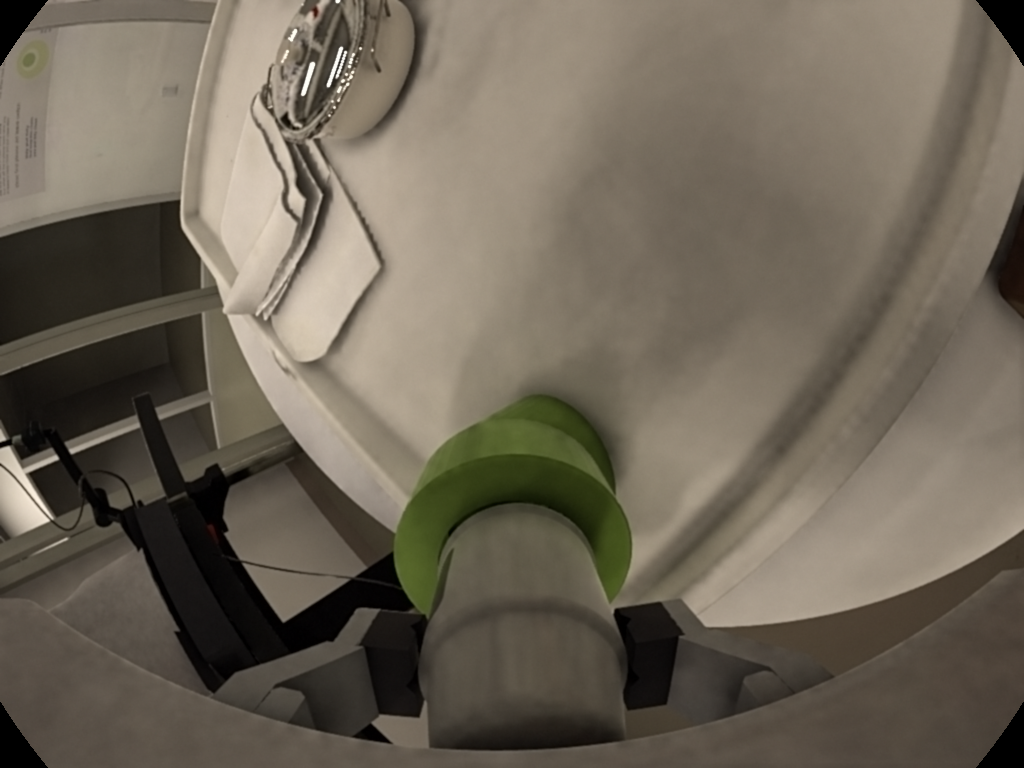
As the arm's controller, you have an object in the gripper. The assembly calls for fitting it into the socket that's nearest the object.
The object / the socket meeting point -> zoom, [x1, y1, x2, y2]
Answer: [260, 258, 770, 768]
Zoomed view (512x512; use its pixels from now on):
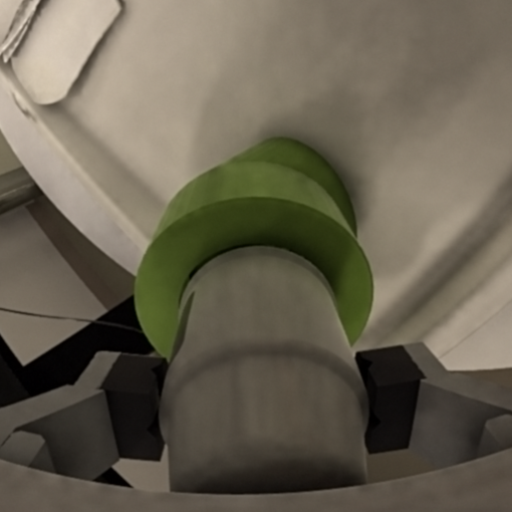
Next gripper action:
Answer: Swing the object's tail end 12 deg farther from the camera, pivoting on its leading end. Shift the object 0.9 mm left and 1.3 mm farther from the camera. Then guide it straight in.
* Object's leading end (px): [258, 319]
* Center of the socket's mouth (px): [254, 309]
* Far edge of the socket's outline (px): [258, 363]
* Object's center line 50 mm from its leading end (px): [264, 426]
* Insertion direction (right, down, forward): [-0.02, -0.18, 0.98]
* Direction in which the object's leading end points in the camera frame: [-0.01, 0.03, 1.00]
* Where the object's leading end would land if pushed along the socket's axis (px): [257, 306]
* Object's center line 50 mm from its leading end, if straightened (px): [267, 461]
